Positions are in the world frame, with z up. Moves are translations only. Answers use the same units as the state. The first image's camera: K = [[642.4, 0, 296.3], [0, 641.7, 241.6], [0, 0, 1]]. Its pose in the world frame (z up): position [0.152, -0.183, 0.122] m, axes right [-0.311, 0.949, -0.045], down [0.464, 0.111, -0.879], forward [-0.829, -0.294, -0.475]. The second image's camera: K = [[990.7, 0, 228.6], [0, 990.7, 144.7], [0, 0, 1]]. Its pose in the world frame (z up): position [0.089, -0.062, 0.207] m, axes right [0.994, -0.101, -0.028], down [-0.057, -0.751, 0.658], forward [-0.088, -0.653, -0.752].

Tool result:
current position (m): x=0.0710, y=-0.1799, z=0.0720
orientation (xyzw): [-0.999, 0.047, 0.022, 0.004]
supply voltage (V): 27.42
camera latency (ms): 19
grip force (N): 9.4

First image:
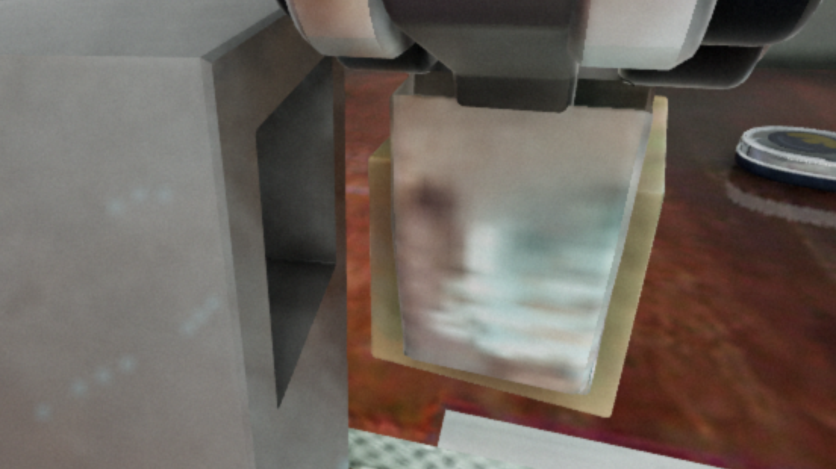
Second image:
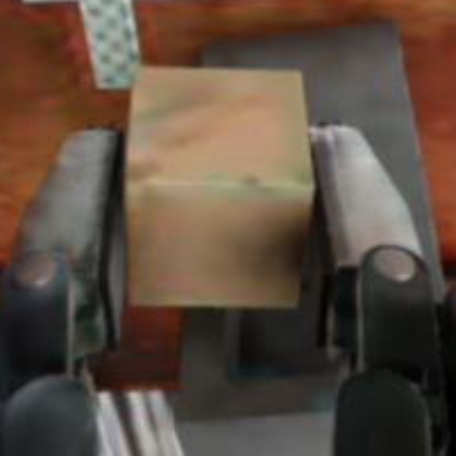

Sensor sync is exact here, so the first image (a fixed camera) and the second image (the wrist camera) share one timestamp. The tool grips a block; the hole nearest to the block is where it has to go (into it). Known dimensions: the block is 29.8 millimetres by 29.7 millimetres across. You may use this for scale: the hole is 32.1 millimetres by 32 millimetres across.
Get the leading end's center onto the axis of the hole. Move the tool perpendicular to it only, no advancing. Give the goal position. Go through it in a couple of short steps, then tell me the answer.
Now at x=0.0710, y=-0.1799, z=0.0720
Move by x=0.0172, y=0.0011, z=0.0072
x: 0.0710 + 0.0172 = 0.0882
y: -0.1799 + 0.0011 = -0.1788
z: 0.0720 + 0.0072 = 0.0792
Answer: x=0.0882, y=-0.1788, z=0.0792
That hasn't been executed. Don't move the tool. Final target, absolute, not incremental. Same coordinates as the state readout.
x=0.0710, y=-0.1799, z=0.0720
